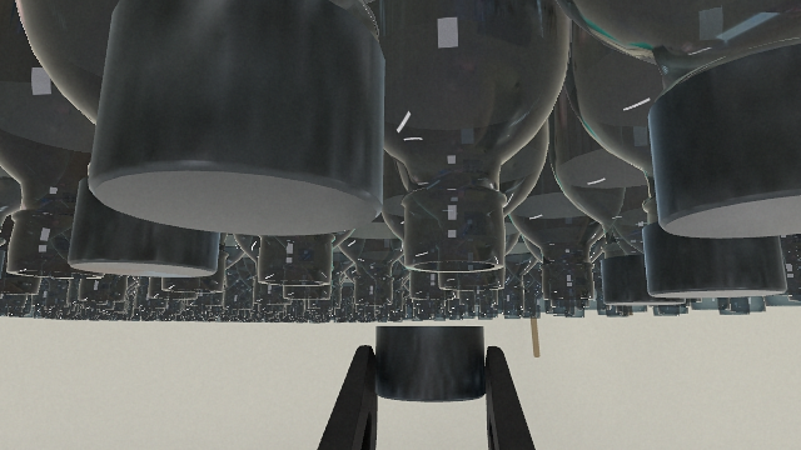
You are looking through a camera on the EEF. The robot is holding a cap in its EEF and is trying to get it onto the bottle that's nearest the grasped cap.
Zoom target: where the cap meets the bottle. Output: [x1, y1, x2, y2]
[290, 190, 520, 420]
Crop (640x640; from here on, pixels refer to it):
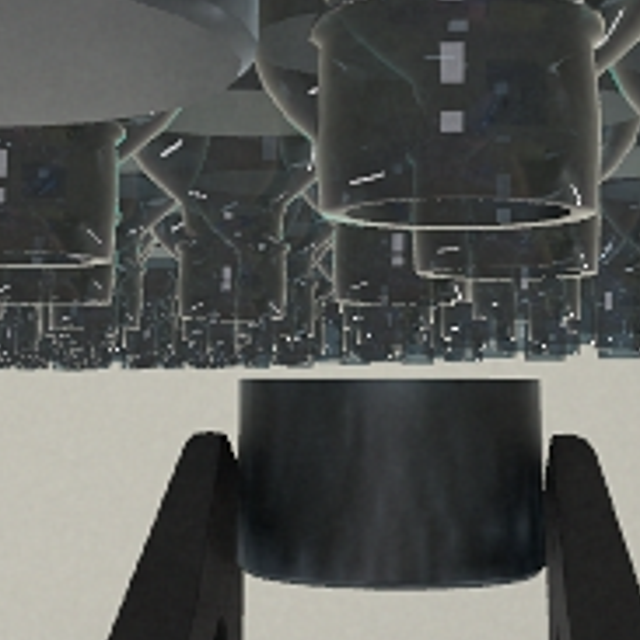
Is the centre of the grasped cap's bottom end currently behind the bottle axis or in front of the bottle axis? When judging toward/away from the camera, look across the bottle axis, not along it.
Behind
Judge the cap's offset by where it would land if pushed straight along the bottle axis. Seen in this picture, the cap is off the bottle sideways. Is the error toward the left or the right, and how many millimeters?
Toward the left, 6.4 mm
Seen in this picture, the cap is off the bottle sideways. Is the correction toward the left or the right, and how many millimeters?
Toward the right, 6.4 mm
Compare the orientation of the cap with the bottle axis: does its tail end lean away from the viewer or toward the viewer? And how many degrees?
0°
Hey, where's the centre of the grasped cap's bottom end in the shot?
[388, 379]
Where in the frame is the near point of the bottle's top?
[461, 195]
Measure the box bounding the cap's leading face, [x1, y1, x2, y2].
[240, 378, 538, 380]
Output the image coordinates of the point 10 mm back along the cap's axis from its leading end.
[389, 489]
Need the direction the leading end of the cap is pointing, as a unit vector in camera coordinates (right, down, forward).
[0.00, -0.98, 0.21]
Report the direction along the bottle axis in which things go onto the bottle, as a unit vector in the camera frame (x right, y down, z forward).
[0.01, -0.98, 0.21]
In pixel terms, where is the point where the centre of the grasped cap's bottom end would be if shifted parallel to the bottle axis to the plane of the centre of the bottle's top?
[388, 226]
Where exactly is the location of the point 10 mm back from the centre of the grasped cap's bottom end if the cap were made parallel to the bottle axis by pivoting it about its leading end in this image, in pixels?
[389, 489]
